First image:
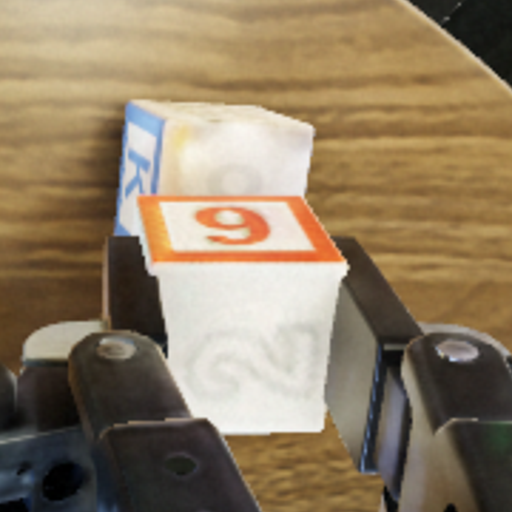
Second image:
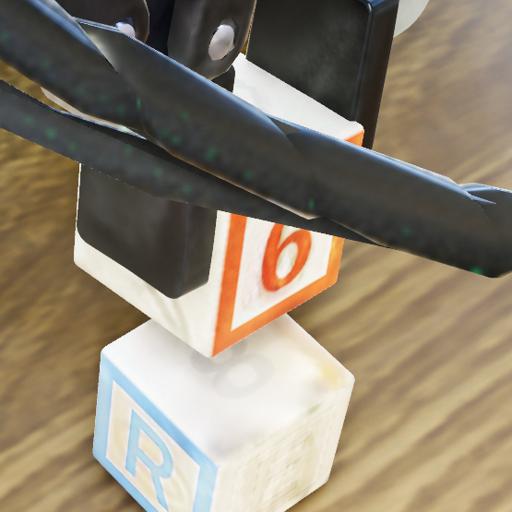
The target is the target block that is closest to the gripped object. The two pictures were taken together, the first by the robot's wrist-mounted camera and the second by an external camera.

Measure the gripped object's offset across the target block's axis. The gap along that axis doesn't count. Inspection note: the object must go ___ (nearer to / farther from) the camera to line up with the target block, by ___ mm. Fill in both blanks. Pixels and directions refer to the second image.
Nearer to, 11 mm
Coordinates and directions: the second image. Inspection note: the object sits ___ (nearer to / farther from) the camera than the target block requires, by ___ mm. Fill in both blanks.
Farther from, 11 mm
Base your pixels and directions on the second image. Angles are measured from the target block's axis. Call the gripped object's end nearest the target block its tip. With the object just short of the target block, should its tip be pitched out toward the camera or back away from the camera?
Back away from the camera
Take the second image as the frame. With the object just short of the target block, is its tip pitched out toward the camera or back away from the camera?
Out toward the camera
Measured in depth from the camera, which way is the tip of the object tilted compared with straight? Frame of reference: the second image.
Toward the camera
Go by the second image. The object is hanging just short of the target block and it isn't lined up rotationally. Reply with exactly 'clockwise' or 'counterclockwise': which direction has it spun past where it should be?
counterclockwise
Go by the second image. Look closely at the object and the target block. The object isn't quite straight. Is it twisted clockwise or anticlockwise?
anticlockwise
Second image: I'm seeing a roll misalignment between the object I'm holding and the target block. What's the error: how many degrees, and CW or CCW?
4° CCW
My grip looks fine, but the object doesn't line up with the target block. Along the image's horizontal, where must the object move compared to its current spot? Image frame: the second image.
To the right of it.
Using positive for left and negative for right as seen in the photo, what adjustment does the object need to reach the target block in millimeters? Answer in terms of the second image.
-5 mm
